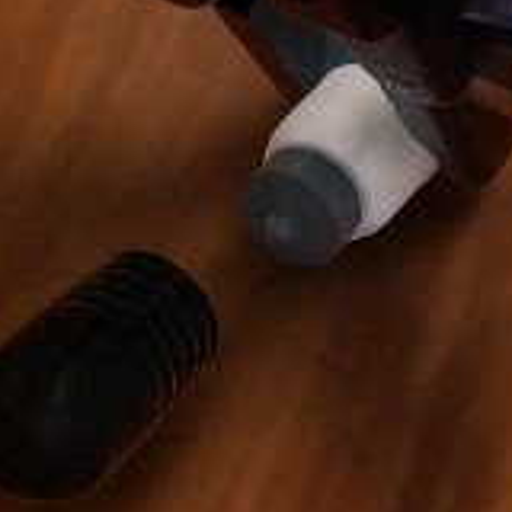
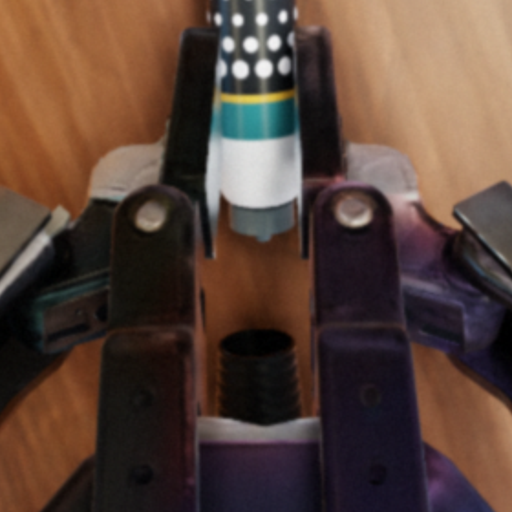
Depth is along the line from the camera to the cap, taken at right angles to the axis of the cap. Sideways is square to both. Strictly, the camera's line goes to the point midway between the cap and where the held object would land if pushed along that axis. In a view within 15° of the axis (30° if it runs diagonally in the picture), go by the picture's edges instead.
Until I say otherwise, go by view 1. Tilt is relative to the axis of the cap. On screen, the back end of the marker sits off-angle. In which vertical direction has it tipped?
Up

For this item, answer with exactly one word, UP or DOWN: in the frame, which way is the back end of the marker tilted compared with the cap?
UP

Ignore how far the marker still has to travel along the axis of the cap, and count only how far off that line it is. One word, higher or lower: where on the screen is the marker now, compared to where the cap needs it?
lower

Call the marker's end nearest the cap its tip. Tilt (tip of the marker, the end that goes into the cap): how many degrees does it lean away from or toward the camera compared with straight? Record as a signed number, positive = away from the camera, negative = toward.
5.0°

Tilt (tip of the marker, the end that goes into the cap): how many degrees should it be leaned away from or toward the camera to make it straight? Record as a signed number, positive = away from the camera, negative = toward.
-5.0°
